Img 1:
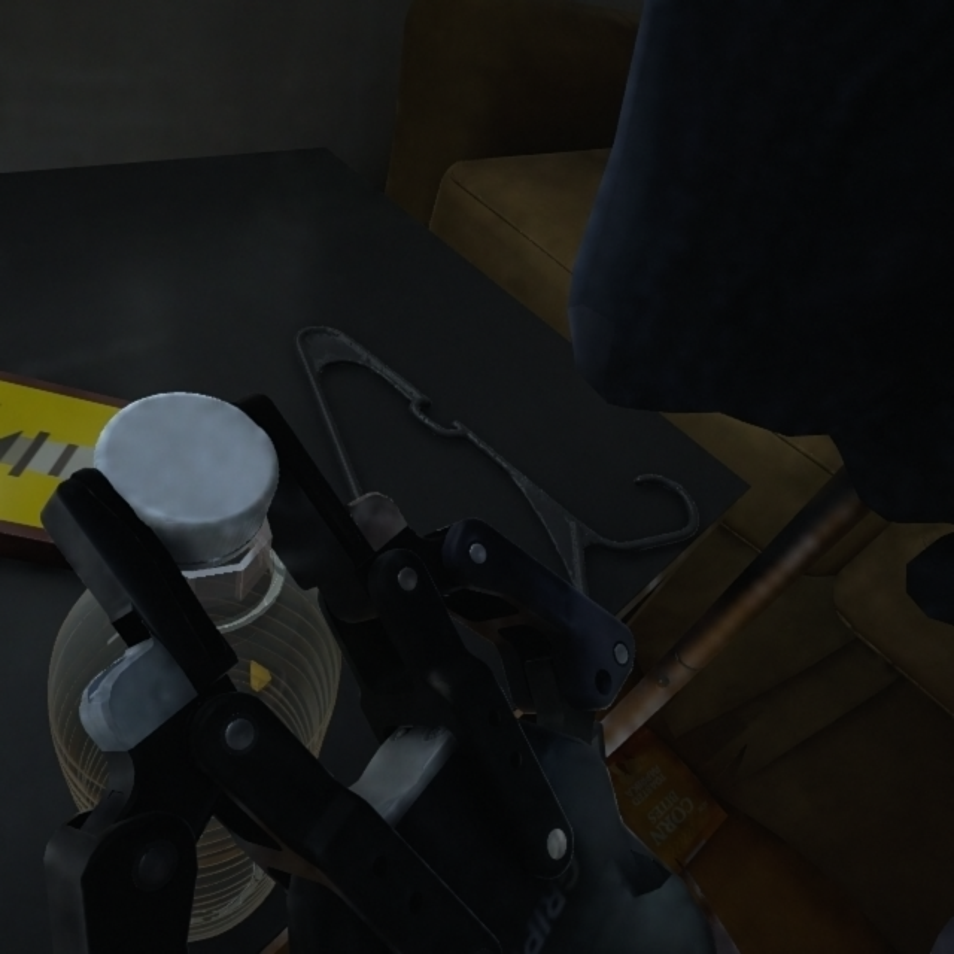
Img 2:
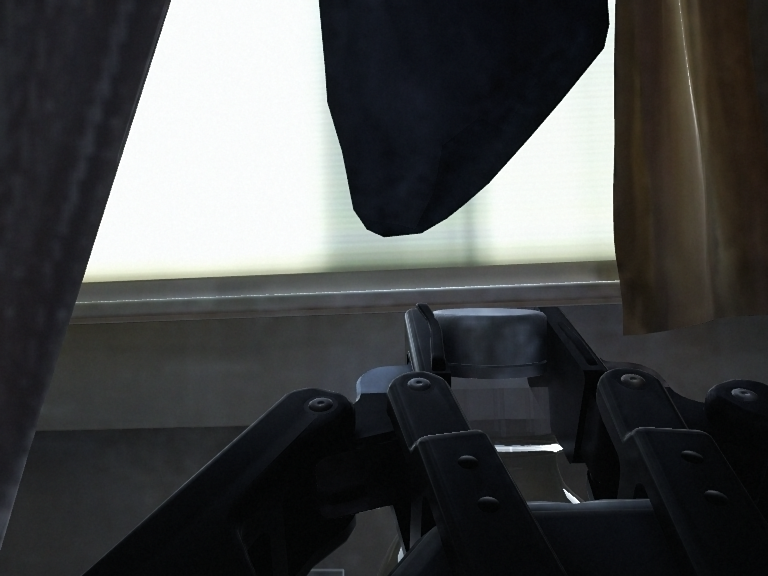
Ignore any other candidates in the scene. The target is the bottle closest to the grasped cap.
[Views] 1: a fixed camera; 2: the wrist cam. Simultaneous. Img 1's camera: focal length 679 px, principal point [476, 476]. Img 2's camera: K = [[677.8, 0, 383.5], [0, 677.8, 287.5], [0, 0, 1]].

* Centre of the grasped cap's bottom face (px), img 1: [183, 500]
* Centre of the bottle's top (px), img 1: [207, 526]
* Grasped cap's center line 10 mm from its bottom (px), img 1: [190, 469]
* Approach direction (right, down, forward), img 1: [-0.29, 0.67, 0.69]
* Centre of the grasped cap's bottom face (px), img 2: [486, 369]
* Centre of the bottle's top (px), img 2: [497, 388]
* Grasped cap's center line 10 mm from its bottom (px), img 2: [486, 328]
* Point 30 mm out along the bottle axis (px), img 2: [492, 262]
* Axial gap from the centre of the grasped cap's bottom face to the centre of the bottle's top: 4.5 mm
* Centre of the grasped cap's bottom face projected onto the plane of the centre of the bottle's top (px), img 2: [487, 388]
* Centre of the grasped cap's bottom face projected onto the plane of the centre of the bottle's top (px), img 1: [183, 515]
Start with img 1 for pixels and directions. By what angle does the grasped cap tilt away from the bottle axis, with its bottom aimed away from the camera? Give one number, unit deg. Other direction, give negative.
8
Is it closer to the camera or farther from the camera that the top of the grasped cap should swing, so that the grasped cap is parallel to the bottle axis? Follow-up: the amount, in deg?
8 degrees farther
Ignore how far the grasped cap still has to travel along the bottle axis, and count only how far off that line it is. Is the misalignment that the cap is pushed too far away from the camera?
Yes
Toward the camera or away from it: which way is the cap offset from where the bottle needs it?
Away
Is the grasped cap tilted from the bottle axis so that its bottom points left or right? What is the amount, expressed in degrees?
7 degrees left
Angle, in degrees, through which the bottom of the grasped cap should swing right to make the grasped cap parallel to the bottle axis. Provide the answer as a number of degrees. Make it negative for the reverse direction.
7
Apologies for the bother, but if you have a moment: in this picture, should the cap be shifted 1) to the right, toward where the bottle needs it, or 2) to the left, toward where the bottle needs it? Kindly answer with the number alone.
1
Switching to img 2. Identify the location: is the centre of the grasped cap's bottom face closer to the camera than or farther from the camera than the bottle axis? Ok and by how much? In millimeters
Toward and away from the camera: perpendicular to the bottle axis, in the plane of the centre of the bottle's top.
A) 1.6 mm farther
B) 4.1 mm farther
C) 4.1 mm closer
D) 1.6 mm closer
B
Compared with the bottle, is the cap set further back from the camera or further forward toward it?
Further back
